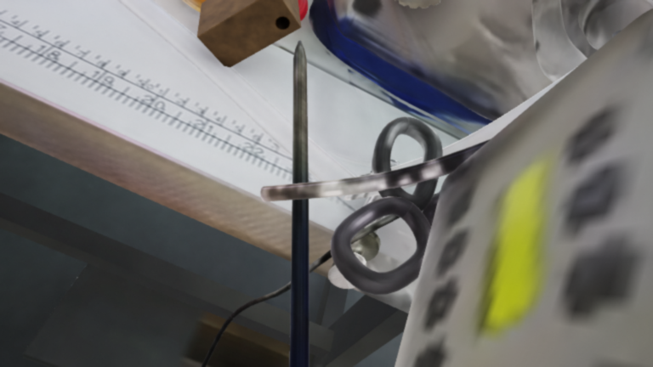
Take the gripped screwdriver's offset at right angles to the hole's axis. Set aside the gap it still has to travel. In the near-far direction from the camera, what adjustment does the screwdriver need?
Move it farther from the camera.
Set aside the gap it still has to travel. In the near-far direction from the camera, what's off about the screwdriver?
It's too near the camera.
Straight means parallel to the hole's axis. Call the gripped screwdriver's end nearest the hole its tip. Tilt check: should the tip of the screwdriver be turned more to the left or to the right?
left
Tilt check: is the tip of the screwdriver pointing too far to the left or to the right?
right
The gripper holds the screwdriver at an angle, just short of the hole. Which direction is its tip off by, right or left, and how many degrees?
Right, 5 degrees
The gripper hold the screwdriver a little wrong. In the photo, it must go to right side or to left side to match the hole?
Left side
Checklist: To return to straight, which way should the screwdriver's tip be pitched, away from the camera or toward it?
The tip should be pitched 9° away from the camera.
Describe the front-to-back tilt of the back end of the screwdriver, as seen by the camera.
Leaning away from the camera
